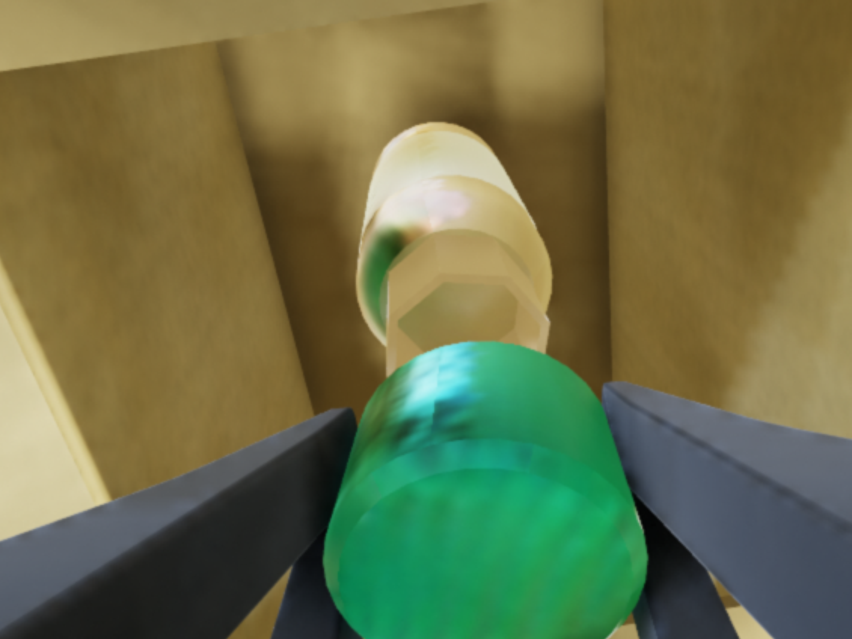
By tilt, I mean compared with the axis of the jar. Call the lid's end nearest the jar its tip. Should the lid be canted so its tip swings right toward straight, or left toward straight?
Left
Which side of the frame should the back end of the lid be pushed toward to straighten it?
Right
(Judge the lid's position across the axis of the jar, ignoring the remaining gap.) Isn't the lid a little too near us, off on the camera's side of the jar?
No
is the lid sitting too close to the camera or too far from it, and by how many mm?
too far from the camera, 1.7 mm
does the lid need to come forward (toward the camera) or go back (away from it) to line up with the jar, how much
forward, 1.7 mm
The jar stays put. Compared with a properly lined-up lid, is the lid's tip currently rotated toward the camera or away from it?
The tip is rotated 2.2° away from the camera.
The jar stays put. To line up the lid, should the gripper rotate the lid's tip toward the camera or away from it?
Rotate the tip 2.2° toward the camera.
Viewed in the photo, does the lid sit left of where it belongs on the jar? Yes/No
Yes
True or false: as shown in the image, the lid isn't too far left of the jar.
False
